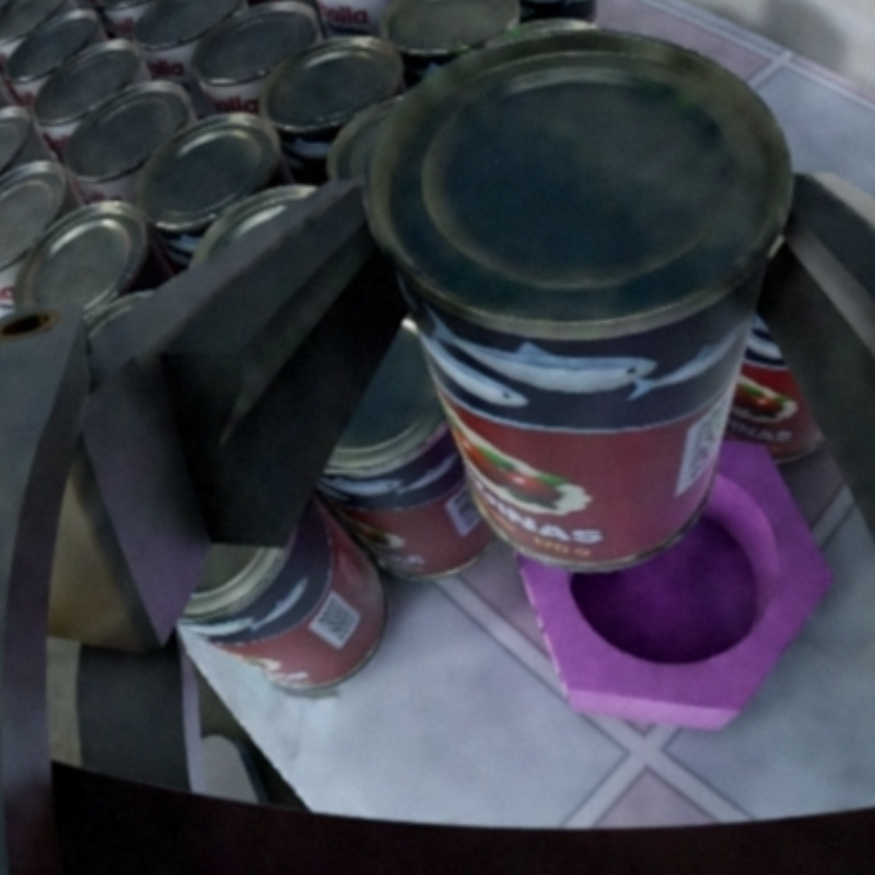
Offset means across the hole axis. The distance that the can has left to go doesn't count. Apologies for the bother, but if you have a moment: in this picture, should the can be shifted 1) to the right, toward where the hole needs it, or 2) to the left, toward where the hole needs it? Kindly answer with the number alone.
1

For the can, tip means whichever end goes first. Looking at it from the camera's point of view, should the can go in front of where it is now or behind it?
front

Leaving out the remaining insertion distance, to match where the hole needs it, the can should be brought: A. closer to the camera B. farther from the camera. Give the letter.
A
